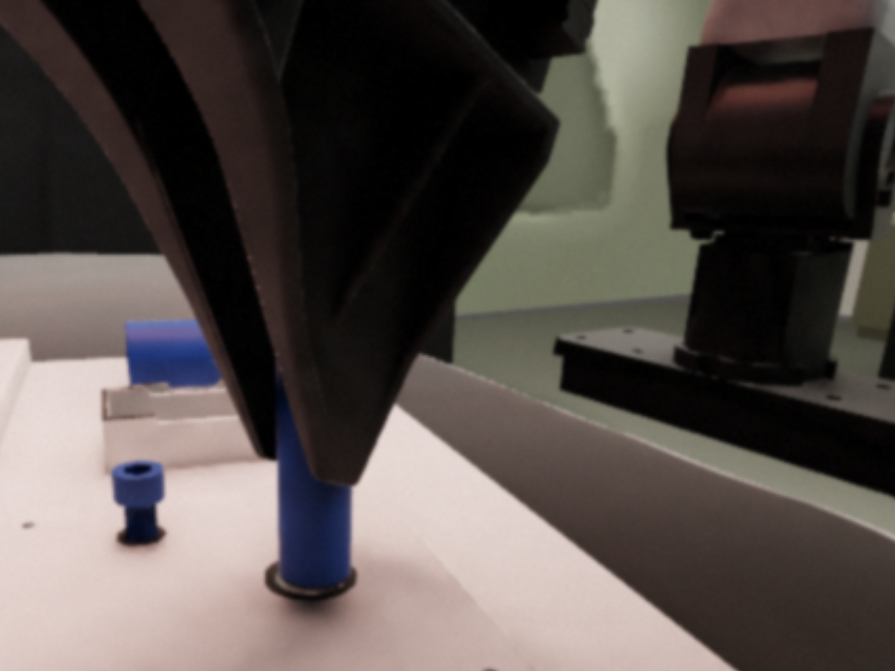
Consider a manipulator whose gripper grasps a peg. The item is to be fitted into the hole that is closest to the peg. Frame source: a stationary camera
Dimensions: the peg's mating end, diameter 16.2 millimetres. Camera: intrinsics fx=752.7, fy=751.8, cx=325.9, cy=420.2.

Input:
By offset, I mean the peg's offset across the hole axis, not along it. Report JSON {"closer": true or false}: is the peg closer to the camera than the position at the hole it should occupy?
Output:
{"closer": true}

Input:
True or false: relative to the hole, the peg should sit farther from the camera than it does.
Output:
True

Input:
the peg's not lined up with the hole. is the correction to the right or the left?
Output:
to the left

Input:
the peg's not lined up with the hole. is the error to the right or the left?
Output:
to the right
